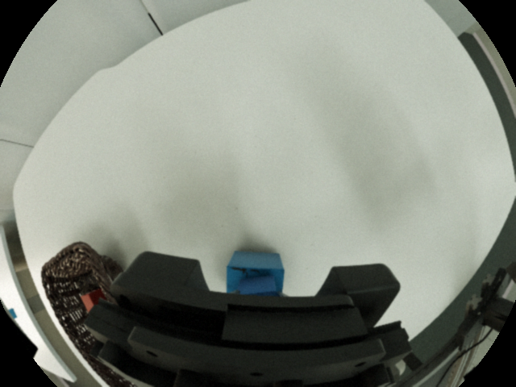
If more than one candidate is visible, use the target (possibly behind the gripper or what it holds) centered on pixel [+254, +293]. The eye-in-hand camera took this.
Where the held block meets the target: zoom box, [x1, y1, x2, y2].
[210, 240, 320, 350]
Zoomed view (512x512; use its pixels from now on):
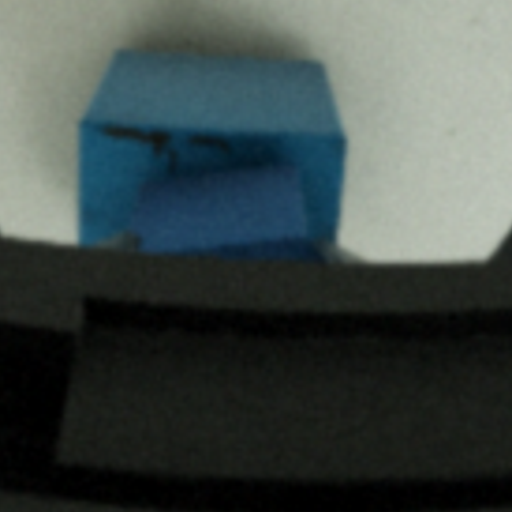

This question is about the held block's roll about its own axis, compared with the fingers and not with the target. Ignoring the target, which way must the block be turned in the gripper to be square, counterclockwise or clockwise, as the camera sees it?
It must be turned clockwise in the gripper.

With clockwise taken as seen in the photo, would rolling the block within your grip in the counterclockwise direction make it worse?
Yes

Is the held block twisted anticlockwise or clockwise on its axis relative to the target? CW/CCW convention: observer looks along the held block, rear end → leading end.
anticlockwise

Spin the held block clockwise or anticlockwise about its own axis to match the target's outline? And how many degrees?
11.4 degrees clockwise

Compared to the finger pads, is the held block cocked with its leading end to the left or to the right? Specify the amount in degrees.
0.0 degrees

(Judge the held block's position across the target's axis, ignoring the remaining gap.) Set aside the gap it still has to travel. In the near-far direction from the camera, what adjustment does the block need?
Move it farther from the camera.

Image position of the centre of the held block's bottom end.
(228, 239)

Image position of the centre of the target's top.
(206, 248)

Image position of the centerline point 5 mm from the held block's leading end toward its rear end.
(228, 252)

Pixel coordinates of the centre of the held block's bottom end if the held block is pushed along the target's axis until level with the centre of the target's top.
(228, 238)

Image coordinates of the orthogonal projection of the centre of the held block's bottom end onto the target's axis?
(206, 249)
